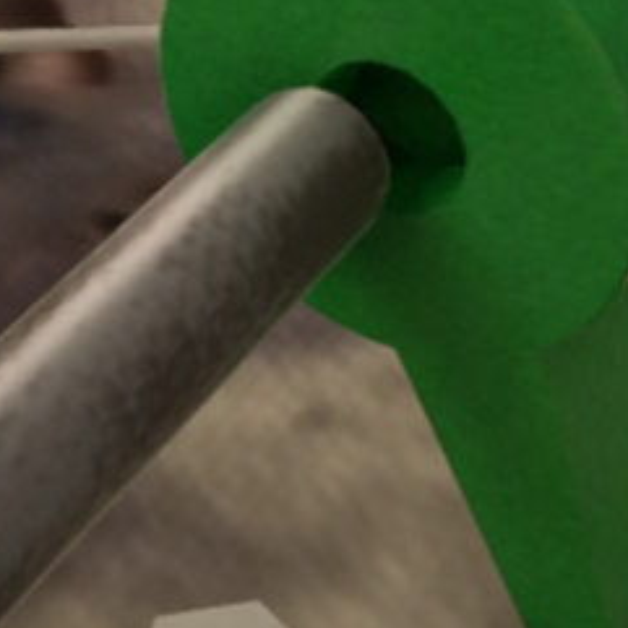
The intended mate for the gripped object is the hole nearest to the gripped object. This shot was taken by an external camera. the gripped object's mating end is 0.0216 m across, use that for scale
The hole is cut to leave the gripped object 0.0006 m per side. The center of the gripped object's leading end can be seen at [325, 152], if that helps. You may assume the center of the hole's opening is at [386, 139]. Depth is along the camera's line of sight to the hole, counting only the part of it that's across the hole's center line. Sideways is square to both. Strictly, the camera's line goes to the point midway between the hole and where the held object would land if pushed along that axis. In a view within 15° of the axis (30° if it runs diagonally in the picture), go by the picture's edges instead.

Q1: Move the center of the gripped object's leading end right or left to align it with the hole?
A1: Right
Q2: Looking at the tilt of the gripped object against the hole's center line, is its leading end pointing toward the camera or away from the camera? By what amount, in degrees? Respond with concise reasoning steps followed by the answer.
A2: Leading end at [325, 152]
50 mm back along its center line: [100, 375]
If it were straight, that would be at [104, 372]
The difference has a component of 5.5 px away from the camera
At about 5.19 px/mm, that's 5.5 / 5.19 = 1.1 mm
Its tail end leans asin(1.1 / 50) = 1° that way, so its leading end points toward the camera
Answer: Toward, 1°
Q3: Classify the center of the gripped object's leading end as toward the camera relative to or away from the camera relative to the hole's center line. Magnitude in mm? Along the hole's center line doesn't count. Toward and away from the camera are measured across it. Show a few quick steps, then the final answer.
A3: Leading end at [325, 152], hole at [386, 139]
Gap along the axis ≈ 0.8 mm
Pushed straight in, it lands at [328, 149]
Its miss has a component of 48.3 px away from the camera
Scale that way ≈ 5.46 px/mm
Offset = 48.3 / 5.46 = 8.8 mm
Answer: Away, 8.8 mm
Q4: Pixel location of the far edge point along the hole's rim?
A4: [341, 184]
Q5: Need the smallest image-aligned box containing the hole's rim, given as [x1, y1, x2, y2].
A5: [310, 60, 466, 214]
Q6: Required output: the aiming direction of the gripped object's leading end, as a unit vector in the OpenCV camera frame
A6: [0.49, -0.52, 0.70]
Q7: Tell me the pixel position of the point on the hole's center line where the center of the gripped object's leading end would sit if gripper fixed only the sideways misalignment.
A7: [383, 142]
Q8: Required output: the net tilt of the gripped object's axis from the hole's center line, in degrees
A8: 1°
